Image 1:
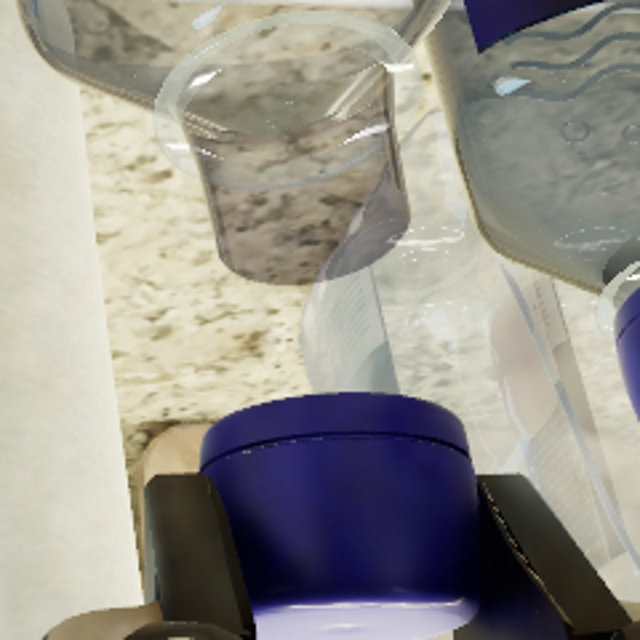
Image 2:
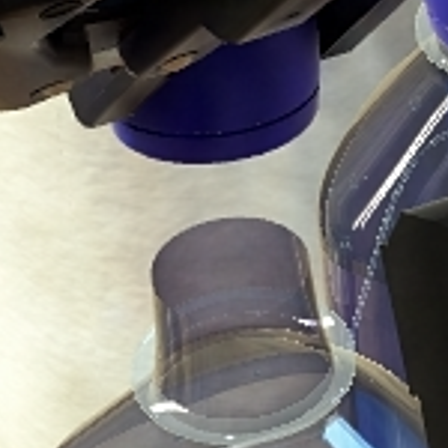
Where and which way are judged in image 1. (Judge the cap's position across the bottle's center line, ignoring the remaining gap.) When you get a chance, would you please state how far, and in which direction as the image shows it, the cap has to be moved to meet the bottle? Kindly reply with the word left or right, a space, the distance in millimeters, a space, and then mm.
right 2.5 mm

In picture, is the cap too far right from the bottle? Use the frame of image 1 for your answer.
No

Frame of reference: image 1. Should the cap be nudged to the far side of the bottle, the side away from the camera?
No

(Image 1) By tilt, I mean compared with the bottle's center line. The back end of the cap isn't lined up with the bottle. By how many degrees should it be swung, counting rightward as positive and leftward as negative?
+7°

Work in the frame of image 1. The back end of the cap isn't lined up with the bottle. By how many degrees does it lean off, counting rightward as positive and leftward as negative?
-7°

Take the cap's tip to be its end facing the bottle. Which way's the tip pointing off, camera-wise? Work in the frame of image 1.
Toward the camera.

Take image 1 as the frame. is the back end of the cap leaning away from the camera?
yes

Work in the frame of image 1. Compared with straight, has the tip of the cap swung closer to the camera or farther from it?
closer
